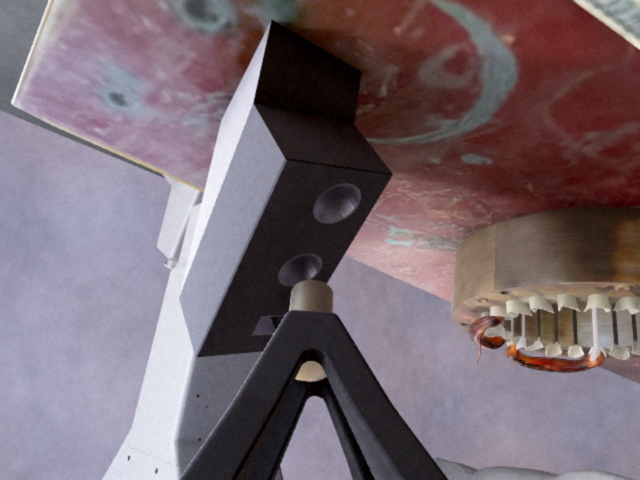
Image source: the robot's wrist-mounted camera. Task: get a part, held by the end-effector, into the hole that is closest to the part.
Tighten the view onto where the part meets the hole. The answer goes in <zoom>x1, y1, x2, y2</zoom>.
<zoom>210, 200, 420, 410</zoom>
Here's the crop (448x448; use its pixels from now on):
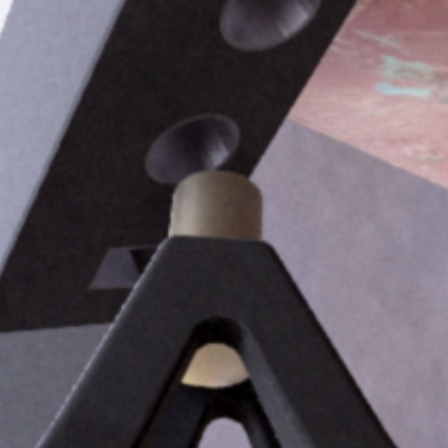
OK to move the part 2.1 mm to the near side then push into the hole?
No. That move goes the wrong way. Swing the part's back end 23.6° right and 10.3° to the far side, pivoting on its leading end. Move the part 2.1 mm to the far side. Then guide it straight in.
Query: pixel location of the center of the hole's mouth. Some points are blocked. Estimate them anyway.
(193, 150)
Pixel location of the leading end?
(218, 199)
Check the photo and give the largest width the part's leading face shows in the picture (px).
89
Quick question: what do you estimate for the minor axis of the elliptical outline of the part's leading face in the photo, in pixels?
57
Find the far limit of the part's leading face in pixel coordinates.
(228, 226)
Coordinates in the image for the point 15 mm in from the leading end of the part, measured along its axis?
(211, 283)
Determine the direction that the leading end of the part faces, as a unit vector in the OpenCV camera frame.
[0.05, -0.70, 0.71]
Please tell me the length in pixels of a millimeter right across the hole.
6.5
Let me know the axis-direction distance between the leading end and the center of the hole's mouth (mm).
11.6
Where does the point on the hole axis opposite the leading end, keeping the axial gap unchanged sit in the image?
(221, 206)
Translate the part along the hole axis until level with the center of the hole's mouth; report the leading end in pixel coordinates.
(190, 142)
